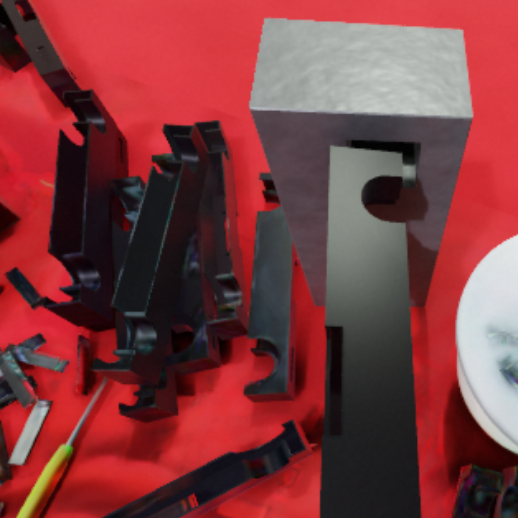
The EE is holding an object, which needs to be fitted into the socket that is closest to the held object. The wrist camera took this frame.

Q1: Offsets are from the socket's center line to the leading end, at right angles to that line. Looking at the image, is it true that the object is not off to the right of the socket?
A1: Yes
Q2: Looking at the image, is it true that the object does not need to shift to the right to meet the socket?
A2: No
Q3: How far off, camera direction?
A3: 7 mm too close to the camera.
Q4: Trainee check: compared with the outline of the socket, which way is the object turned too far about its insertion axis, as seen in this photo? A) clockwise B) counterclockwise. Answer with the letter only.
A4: A
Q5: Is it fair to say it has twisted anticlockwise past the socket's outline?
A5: No
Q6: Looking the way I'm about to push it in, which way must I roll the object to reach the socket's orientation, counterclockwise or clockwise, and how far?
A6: Counterclockwise, 5°.
